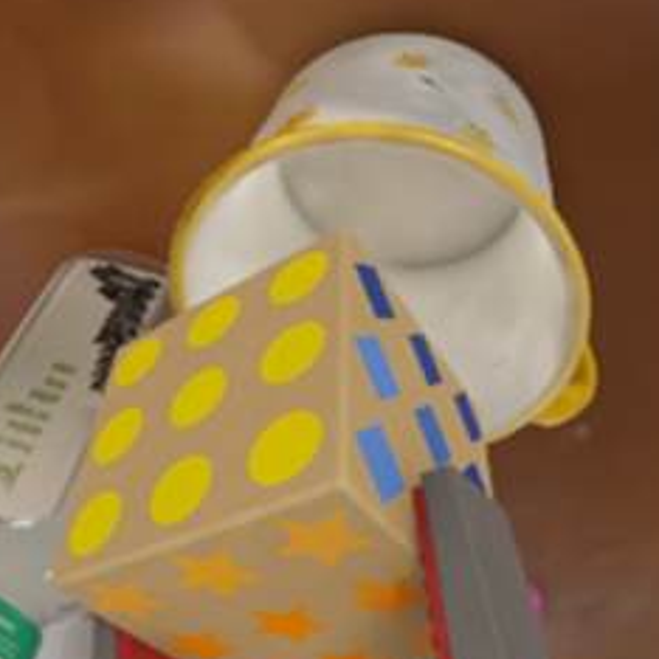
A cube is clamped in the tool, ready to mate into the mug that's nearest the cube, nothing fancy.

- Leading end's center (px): (302, 379)
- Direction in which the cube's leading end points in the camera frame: [0.02, -0.71, 0.70]
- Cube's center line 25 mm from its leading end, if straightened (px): (277, 472)
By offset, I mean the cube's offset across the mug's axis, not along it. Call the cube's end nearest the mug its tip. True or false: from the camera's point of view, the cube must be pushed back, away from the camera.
True
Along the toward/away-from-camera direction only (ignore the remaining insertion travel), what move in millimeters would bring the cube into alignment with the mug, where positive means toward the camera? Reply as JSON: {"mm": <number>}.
{"mm": -5.9}
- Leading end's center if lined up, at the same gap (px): (356, 411)
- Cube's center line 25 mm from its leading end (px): (296, 474)
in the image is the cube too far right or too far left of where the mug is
too far left
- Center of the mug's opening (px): (373, 320)
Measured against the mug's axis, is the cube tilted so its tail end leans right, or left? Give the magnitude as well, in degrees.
8° right
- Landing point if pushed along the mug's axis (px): (326, 290)
